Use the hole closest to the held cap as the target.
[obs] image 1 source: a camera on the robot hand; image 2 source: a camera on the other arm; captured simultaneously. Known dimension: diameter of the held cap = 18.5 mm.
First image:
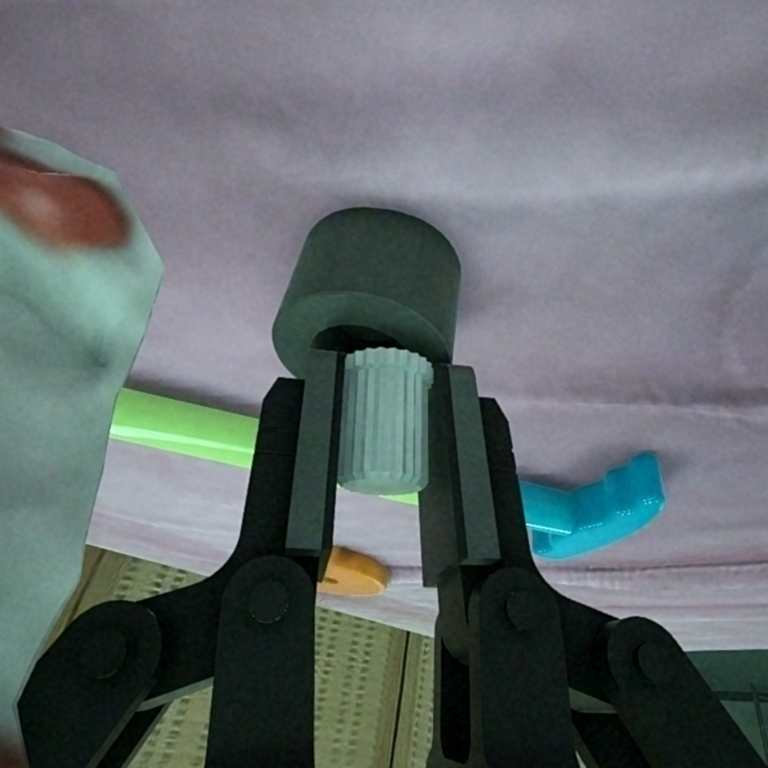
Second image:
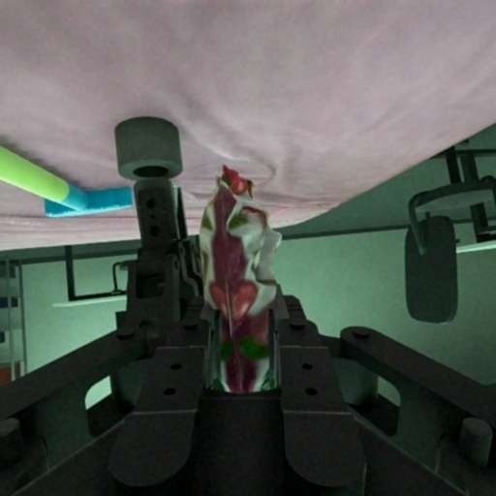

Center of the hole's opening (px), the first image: x=360, y=358
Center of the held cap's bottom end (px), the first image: x=385, y=369
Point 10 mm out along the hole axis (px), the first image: x=350, y=398
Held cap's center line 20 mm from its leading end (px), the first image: x=382, y=469
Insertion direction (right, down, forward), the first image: [0.16, -0.81, 0.56]
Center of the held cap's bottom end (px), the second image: x=164, y=181
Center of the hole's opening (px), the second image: x=151, y=171
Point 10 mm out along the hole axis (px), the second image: x=152, y=187
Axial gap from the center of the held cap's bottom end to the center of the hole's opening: 5.5 mm
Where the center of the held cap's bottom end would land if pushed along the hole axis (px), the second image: x=163, y=173
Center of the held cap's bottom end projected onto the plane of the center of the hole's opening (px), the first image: x=389, y=347
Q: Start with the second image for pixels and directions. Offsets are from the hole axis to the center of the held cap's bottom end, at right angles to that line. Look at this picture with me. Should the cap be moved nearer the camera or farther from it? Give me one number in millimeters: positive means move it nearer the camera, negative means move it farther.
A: +3.5 mm
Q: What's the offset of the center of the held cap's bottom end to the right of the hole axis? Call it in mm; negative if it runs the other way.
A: 7.3
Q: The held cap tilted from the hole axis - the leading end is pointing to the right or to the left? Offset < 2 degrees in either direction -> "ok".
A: Right
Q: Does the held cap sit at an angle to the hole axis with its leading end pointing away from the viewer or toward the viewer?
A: Toward
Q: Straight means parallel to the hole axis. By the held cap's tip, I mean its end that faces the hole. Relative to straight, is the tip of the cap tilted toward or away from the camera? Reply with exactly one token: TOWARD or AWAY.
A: TOWARD
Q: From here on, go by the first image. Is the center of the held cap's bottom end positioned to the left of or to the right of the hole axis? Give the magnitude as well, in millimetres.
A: Right, 5.5 mm
